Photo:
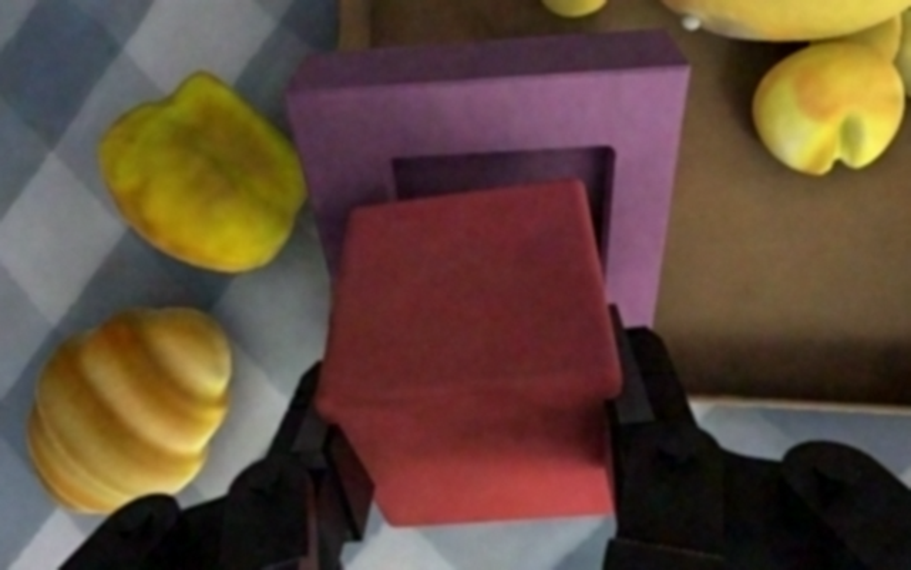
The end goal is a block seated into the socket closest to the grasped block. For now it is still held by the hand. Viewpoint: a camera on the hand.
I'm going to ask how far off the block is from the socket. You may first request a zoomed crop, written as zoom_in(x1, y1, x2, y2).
zoom_in(190, 10, 730, 550)
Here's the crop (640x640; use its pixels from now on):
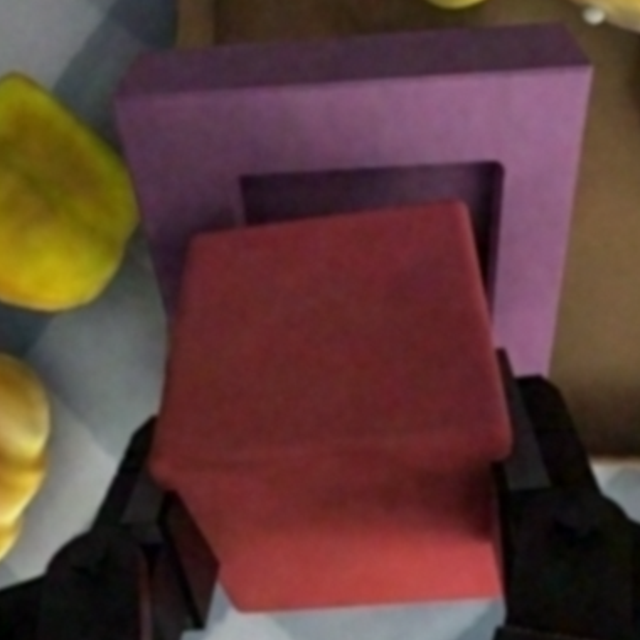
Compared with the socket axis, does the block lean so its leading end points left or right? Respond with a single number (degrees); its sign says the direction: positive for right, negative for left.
-2
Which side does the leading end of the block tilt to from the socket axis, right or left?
Left
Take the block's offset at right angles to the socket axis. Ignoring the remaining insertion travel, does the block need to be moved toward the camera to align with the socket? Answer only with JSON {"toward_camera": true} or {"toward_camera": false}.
{"toward_camera": true}
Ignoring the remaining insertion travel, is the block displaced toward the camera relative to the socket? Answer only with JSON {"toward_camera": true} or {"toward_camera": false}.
{"toward_camera": false}
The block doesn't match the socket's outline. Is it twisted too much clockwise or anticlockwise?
anticlockwise
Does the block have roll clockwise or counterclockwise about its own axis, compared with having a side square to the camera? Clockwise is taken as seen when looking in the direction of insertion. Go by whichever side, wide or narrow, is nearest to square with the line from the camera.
Counterclockwise
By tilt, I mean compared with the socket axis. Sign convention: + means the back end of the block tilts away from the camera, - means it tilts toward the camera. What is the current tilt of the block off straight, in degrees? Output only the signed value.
+8
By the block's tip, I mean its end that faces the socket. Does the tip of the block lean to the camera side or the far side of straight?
It leans to the camera side, by 8°.
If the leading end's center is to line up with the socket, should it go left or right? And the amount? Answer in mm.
5 mm right
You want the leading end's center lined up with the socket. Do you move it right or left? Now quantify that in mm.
5 mm right
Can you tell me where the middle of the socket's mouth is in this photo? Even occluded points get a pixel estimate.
x=369, y=282
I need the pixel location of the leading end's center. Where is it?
x=343, y=309
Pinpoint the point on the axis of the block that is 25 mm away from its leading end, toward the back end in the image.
x=346, y=410
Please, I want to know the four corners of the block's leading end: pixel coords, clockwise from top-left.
x=188, y=230, x=463, y=192, x=471, y=374, x=253, y=397
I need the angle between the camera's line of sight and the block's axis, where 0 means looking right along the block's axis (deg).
46
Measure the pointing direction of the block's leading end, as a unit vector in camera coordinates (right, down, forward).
[0.01, -0.73, 0.68]
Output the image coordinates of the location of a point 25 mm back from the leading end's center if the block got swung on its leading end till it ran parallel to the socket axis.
x=341, y=396
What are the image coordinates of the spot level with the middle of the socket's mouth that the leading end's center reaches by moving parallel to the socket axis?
x=343, y=292
